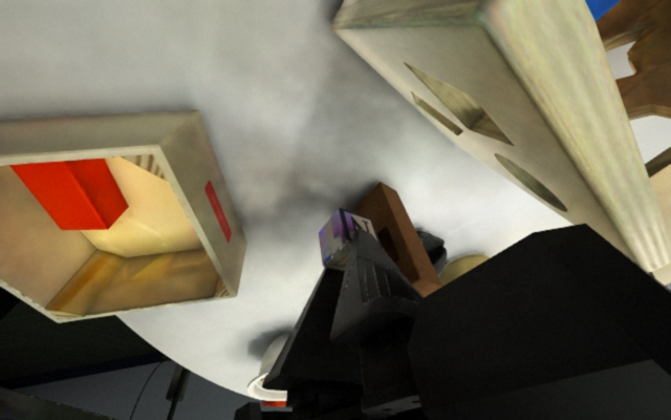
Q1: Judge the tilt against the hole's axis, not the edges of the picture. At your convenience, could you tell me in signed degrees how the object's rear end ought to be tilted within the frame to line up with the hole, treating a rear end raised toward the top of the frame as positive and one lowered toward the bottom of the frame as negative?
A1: +5.0°
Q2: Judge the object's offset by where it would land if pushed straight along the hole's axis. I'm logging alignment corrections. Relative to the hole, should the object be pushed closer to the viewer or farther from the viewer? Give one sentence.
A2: It should be pushed farther from the viewer.
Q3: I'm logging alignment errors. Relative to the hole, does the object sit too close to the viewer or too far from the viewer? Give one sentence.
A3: It sits too close to the viewer.
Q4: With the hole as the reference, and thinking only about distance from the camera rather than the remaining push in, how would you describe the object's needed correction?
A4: Further from the camera
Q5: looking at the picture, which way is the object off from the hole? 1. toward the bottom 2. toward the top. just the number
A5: 2
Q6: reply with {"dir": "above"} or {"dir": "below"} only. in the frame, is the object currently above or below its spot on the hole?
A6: {"dir": "above"}
